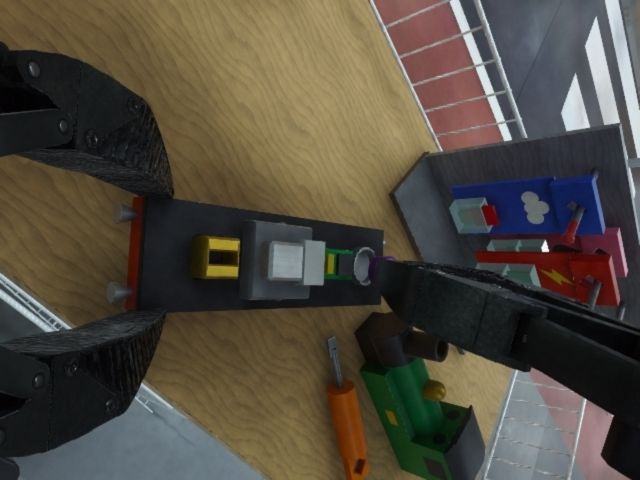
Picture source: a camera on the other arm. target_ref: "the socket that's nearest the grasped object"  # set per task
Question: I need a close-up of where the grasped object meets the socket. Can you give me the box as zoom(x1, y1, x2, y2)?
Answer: zoom(310, 210, 410, 310)
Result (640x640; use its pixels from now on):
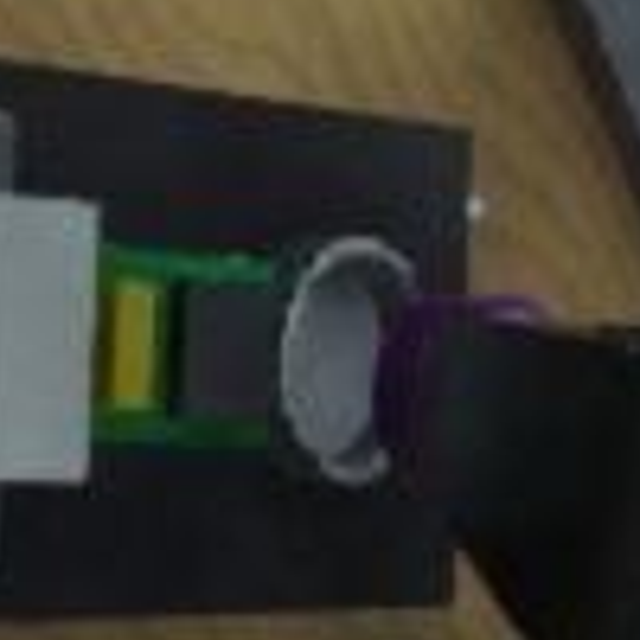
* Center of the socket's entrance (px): (360, 360)
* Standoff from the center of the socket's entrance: 6.8 mm
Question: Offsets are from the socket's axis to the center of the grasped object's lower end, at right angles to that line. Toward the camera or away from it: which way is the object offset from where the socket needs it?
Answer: Away
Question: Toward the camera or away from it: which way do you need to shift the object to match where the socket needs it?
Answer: Toward
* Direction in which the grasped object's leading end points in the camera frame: [-0.70, 0.02, 0.72]
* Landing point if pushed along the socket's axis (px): (371, 390)
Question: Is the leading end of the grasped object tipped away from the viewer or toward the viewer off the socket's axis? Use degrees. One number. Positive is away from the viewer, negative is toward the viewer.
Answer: 1
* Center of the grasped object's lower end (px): (430, 393)
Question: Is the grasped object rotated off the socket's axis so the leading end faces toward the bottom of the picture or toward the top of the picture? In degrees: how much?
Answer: Down, 1°
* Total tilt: 1°
